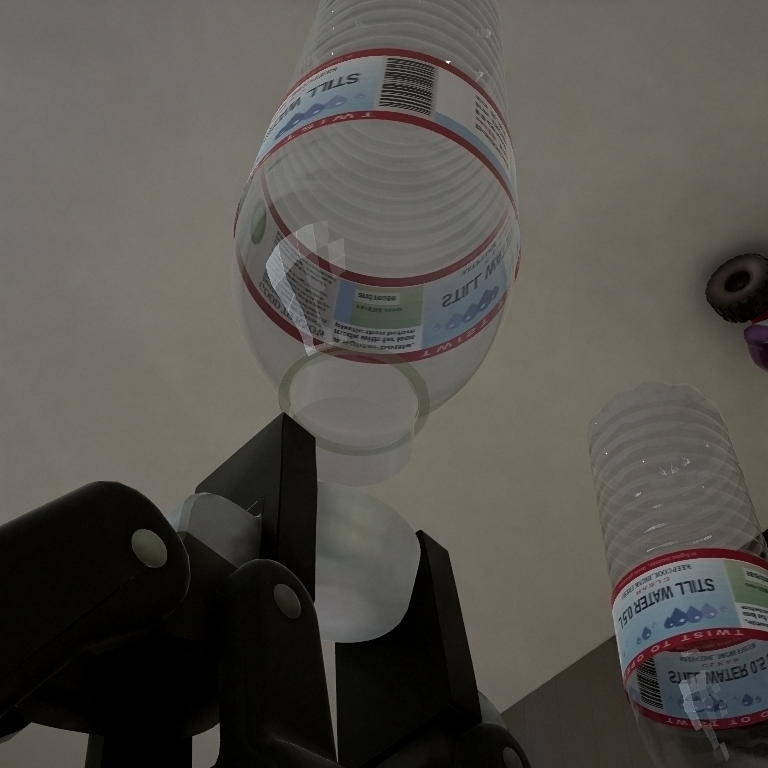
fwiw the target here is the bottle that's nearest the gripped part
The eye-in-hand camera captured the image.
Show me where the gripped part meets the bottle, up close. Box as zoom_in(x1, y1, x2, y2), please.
zoom_in(240, 310, 540, 610)
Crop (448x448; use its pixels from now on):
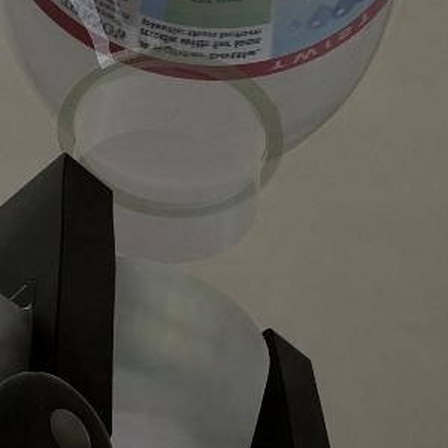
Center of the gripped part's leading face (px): (141, 338)
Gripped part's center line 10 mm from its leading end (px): (118, 417)
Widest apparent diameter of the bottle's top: 193 px
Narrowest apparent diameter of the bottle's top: 132 px
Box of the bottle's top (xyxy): [66, 130, 258, 263]
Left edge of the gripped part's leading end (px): (15, 309)
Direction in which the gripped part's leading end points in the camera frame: [0.19, -0.68, 0.71]
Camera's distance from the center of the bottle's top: 14.8 cm
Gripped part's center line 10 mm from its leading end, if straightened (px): (131, 416)
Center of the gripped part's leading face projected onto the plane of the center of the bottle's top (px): (156, 223)

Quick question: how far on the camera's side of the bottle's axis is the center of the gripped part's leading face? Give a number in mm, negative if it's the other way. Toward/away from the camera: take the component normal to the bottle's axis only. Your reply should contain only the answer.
-4.2

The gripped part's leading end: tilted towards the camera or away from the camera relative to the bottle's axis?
Towards

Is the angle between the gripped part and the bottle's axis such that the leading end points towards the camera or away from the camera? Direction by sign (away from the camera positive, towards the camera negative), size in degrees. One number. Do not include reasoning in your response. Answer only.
-2

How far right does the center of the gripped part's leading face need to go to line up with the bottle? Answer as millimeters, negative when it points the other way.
0.3
